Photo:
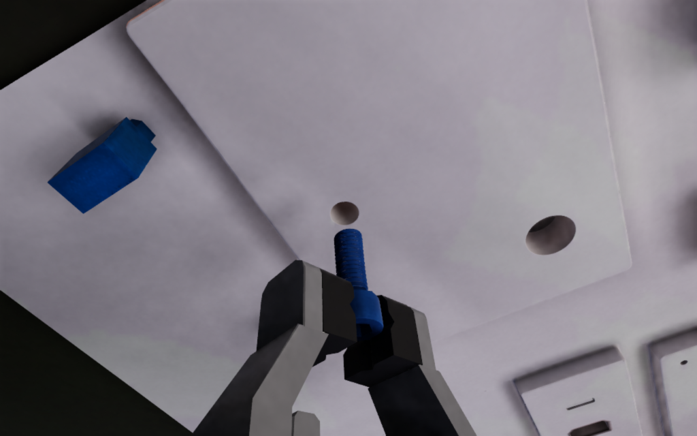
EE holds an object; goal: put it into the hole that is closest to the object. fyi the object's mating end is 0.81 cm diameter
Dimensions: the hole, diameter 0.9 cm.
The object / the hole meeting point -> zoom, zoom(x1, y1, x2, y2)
zoom(240, 130, 510, 400)
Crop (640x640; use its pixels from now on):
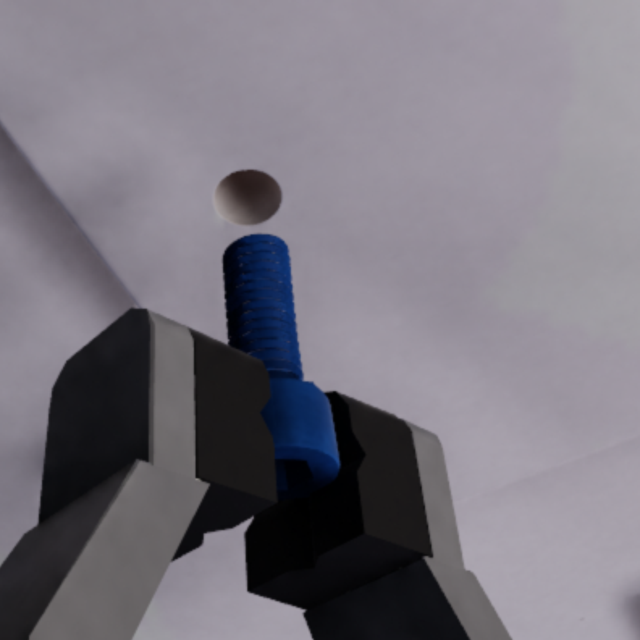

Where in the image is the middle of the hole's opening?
[247, 198]

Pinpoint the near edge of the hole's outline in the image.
[244, 170]

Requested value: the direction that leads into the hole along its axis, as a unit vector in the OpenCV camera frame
[-0.07, -0.57, 0.82]

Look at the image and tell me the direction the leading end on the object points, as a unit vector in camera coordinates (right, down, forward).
[-0.08, -0.77, 0.63]

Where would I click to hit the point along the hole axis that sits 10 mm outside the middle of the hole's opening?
[252, 242]

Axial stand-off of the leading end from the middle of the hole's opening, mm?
21.2 mm

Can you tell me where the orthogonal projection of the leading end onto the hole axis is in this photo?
[258, 297]

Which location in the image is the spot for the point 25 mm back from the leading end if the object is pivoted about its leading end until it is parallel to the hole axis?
[272, 408]

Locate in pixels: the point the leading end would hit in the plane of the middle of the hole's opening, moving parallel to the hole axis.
[245, 157]

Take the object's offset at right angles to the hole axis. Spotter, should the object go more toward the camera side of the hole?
No

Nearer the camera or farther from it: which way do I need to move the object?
Farther from it.

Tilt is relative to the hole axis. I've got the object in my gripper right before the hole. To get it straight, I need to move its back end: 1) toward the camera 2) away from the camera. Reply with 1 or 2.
1

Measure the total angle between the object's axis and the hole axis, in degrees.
16°
